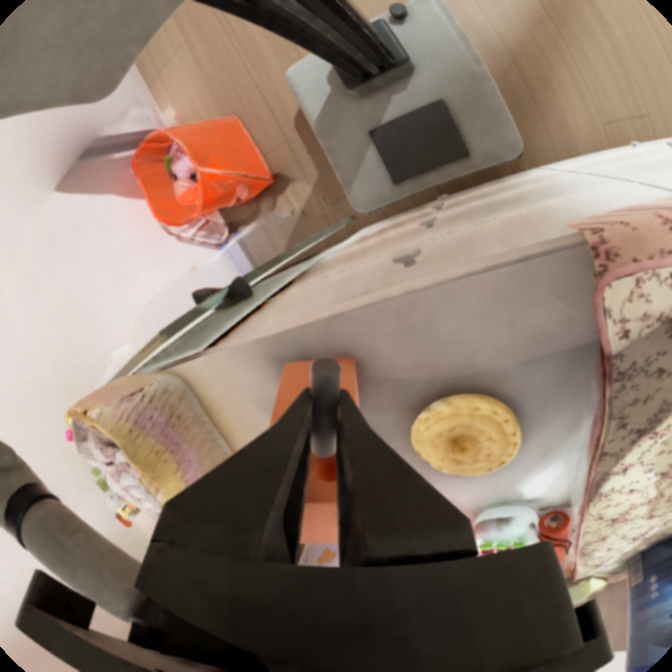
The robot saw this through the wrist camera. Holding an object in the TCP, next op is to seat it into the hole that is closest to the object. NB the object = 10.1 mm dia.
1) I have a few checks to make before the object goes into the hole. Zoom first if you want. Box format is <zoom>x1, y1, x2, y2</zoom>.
<zoom>240, 390, 370, 520</zoom>
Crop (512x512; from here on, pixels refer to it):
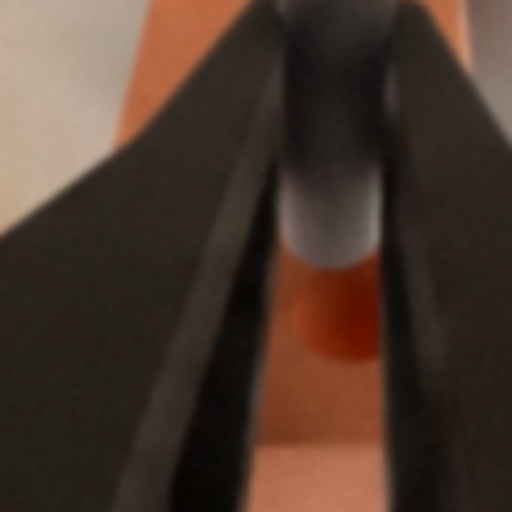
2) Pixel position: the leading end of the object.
[330, 239]
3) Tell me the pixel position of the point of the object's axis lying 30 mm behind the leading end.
[335, 34]
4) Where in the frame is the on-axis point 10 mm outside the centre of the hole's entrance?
[347, 254]
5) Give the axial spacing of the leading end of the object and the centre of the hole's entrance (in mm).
13 mm
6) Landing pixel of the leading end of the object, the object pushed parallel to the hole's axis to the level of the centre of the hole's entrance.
[347, 310]
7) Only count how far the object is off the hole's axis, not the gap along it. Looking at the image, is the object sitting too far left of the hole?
Yes
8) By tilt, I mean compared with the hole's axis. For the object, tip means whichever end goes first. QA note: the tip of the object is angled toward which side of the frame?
Left
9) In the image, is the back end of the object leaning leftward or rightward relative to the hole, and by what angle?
Rightward, 9°
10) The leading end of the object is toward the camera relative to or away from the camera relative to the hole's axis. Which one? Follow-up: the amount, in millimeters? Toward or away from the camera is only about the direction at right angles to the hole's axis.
0 mm
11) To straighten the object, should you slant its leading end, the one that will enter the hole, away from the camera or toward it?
toward
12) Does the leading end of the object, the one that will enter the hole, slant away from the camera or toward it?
away
